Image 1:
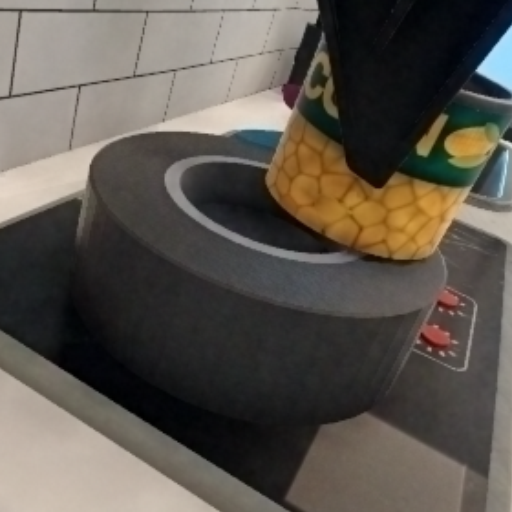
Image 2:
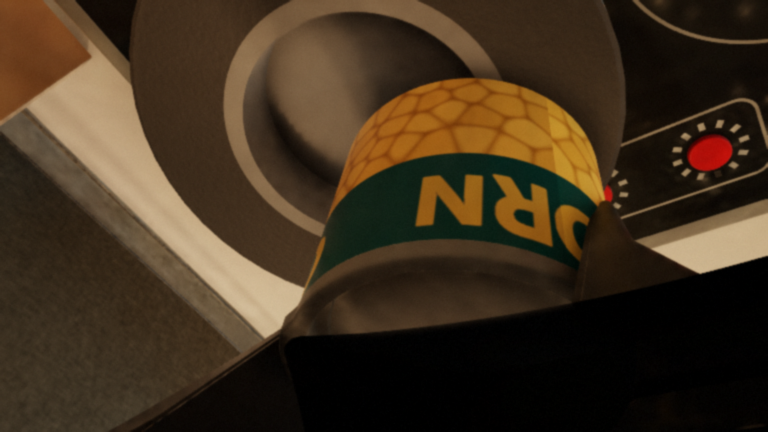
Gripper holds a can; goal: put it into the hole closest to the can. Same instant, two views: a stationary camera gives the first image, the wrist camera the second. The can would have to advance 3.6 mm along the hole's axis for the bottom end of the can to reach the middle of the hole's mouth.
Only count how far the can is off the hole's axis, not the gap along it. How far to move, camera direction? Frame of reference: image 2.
7 mm toward the camera.
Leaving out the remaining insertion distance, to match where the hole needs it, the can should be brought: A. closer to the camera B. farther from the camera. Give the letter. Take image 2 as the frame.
A
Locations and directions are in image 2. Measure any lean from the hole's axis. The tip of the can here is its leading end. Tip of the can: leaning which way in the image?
Left
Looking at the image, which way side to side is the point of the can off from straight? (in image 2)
Left
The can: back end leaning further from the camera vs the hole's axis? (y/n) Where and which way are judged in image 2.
yes
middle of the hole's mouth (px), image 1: [270, 202]
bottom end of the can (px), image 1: [349, 207]
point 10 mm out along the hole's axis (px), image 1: [279, 177]
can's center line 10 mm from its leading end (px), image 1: [361, 183]
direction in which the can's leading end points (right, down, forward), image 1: [-0.30, 0.84, 0.46]
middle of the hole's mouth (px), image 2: [364, 139]
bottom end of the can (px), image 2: [467, 190]
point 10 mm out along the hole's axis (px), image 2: [356, 160]
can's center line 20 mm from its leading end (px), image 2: [464, 243]
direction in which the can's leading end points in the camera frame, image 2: [0.14, -0.65, 0.74]
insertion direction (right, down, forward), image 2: [0.16, -0.62, 0.77]
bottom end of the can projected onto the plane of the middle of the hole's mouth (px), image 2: [467, 183]
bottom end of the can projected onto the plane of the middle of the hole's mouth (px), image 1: [346, 216]
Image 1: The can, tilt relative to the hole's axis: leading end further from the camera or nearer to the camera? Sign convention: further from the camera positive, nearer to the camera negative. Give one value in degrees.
1
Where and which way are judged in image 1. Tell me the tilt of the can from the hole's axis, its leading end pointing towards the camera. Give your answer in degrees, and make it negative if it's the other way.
-1
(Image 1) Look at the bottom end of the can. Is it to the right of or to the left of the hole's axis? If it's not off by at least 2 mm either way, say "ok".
right
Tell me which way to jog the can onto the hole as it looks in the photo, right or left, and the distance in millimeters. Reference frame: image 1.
Left, 27 millimeters
